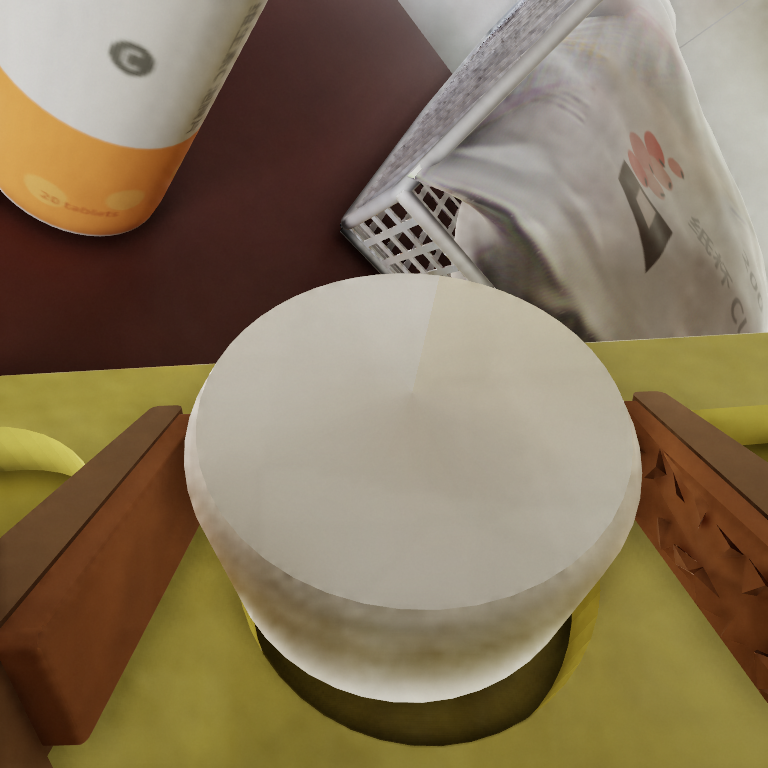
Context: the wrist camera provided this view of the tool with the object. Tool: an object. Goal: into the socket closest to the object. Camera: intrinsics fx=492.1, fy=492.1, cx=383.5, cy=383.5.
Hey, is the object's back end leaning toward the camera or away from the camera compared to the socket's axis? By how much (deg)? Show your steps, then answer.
If it were straight, the object would be seen about 31° from end-on
It's seen about 31° from end-on
Its back end leans 31 - 31 = 0°
=> 0 deg

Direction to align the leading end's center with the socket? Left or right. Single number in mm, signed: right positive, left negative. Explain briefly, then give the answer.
Leading end at (404, 499), socket at (417, 529)
Gap along the axis ≈ 8.7 mm
Pushed straight in, it lands at (401, 527)
Its miss has a component of 16.8 px left
Scale that way ≈ 6.28 px/mm
Offset = 16.8 / 6.28 = 2.7 mm
=> 2.7
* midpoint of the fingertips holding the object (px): (407, 444)
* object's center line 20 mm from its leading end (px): (411, 411)
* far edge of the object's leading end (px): (423, 376)
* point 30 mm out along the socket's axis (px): (438, 404)
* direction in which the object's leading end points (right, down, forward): [-0.01, 0.69, 0.72]
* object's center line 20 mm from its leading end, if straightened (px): (414, 410)
